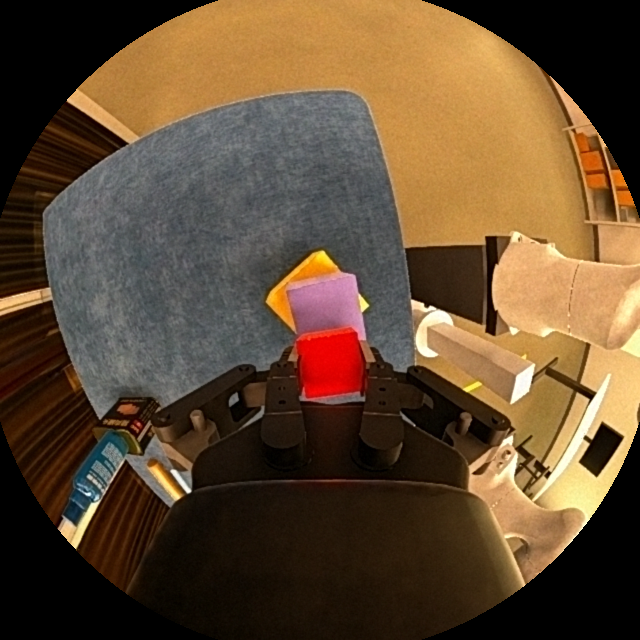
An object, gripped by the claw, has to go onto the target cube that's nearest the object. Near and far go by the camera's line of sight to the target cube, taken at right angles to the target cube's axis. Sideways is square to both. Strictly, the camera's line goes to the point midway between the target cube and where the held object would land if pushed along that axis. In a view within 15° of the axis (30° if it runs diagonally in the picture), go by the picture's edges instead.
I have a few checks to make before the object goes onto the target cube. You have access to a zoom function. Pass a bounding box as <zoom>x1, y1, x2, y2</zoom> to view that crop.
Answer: <zoom>220, 240, 440, 460</zoom>
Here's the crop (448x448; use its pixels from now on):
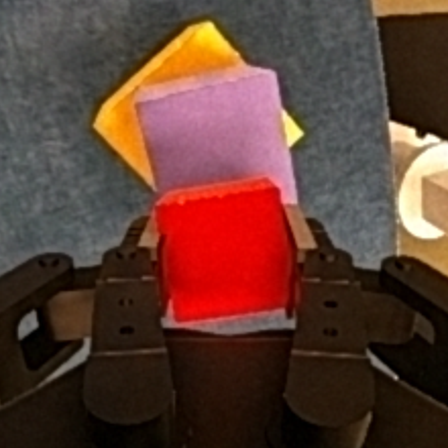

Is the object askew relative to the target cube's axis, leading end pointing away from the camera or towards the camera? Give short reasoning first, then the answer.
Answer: Leading end at (226, 233)
30 mm back along its center line: (226, 254)
If it were straight, that would be at (246, 273)
The difference has a component of 24.5 px towards the camera
At about 3.03 px/mm, that's 24.5 / 3.03 = 8.1 mm
Its tail end leans asin(8.1 / 30) = 16° that way, so its leading end points away from the camera
=> Away

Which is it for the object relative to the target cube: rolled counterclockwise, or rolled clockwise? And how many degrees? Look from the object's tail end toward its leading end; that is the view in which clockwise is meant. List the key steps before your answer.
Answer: Across its leading end, its midline runs from (176, 240) to (275, 225)
Matched to the target cube, that would run from (177, 243) to (275, 222)
So it's rolled about 4° clockwise
=> 4 degrees clockwise

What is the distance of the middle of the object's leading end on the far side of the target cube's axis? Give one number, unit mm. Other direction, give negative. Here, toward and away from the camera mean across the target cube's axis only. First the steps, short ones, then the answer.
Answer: Leading end at (226, 233), target cube at (221, 155)
Gap along the axis ≈ 9.9 mm
Pushed straight on, it lands at (220, 223)
Its miss has a component of 57.2 px away from the camera
Scale that way ≈ 2.62 px/mm
Offset = 57.2 / 2.62 = 21.8 mm
=> 21.8

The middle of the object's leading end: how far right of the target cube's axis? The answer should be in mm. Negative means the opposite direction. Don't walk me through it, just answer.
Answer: -12.8

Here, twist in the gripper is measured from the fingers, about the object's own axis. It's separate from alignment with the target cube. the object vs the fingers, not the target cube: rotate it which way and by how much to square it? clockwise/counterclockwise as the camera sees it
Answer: clockwise, 9°

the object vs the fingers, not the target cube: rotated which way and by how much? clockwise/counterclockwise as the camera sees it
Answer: counterclockwise, 9°

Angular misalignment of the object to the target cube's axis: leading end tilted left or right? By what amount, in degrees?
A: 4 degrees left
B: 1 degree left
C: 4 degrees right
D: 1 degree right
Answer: C

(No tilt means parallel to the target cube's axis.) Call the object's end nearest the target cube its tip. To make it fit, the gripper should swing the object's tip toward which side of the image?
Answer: Left
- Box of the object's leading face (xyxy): [168, 176, 282, 287]
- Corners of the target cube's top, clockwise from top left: (133, 103), (275, 69), (298, 202), (168, 237)
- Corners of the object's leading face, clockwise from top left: (168, 191), (268, 176), (282, 273), (185, 287)
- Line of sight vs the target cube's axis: 17 degrees
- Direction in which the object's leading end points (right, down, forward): [0.05, -0.05, 1.00]
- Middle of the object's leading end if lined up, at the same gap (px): (226, 162)
